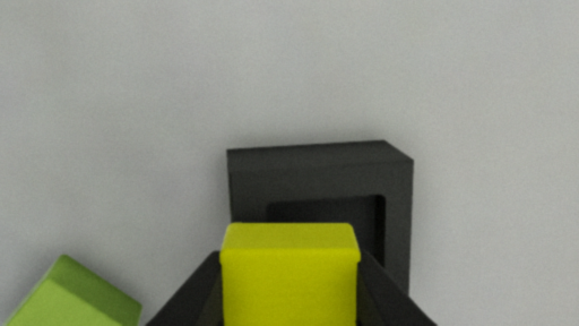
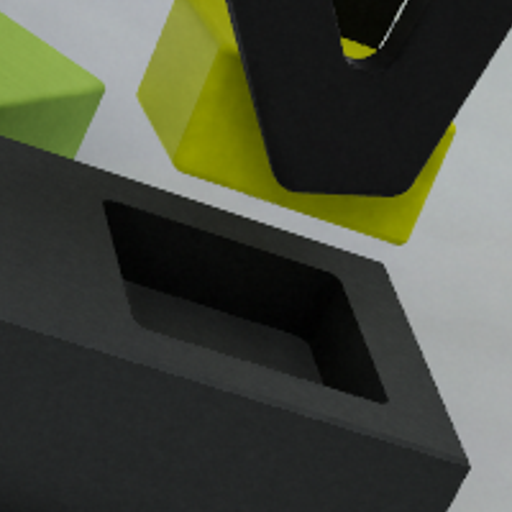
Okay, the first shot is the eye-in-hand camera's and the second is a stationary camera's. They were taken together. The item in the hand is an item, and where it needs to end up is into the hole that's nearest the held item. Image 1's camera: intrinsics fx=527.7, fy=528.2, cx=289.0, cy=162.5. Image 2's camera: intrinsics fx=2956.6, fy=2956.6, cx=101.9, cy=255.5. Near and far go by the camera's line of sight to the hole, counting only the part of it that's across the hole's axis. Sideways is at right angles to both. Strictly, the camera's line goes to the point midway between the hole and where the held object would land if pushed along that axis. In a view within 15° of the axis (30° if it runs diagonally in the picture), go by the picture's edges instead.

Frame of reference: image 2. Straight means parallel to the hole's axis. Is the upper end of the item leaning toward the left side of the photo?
Yes
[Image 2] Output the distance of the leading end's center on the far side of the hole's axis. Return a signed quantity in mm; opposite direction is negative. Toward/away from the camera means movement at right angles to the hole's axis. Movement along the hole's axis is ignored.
10.5
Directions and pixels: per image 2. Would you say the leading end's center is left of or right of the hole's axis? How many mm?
3.8 mm left
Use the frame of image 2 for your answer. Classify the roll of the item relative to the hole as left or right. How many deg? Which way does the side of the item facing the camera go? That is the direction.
2° left
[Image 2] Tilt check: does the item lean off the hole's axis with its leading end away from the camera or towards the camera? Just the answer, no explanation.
Towards
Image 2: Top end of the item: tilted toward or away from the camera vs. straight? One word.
away
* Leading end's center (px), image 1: (289, 278)
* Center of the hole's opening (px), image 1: (327, 255)
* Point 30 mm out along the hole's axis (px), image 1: (359, 319)
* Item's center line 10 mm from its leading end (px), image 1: (289, 301)
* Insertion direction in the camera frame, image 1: [-0.14, -0.26, 0.96]
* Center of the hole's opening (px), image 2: (242, 299)
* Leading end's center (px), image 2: (265, 172)
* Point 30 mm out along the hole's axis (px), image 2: (357, 65)
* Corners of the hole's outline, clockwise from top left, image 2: (100, 196), (338, 275), (391, 407), (134, 325)
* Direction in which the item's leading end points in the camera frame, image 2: [-0.37, 0.89, 0.26]
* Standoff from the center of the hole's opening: 10.8 mm
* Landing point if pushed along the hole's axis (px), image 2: (226, 252)
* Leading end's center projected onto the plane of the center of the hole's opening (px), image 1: (283, 258)
